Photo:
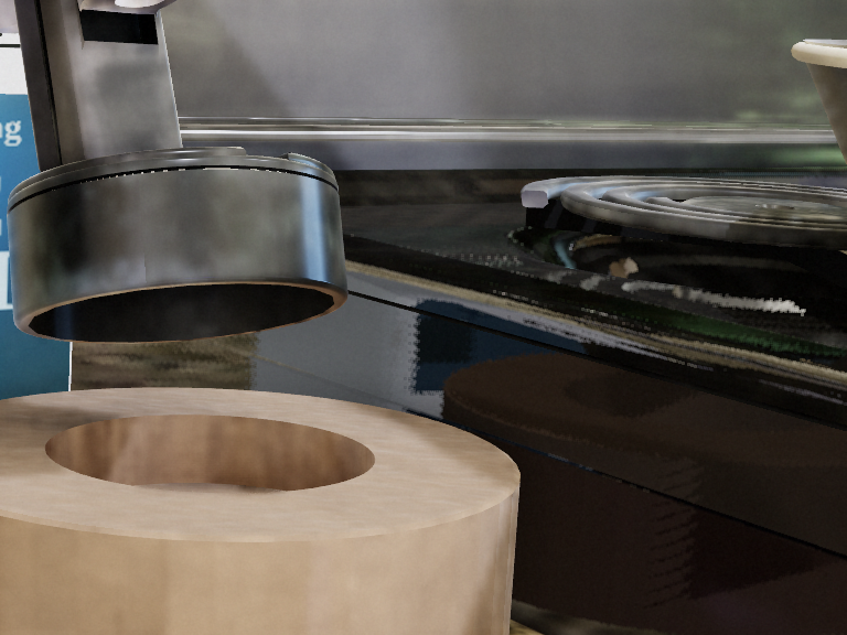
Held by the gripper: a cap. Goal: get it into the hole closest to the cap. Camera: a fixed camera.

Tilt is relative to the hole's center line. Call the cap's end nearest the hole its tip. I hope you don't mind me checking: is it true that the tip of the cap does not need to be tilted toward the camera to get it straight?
Yes
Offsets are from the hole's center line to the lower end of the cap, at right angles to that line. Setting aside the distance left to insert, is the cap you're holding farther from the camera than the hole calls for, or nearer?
Nearer
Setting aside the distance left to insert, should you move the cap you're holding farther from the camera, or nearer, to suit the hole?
Farther
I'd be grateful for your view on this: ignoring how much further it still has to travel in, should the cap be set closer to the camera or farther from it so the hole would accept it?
farther
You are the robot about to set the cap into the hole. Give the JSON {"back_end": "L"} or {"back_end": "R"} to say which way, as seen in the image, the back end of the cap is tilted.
{"back_end": "L"}
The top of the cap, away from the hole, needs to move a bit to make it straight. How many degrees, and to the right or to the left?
7° to the right
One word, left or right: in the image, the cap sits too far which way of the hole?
left
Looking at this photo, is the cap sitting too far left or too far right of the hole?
It's sitting too far left.
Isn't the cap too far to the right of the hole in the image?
No
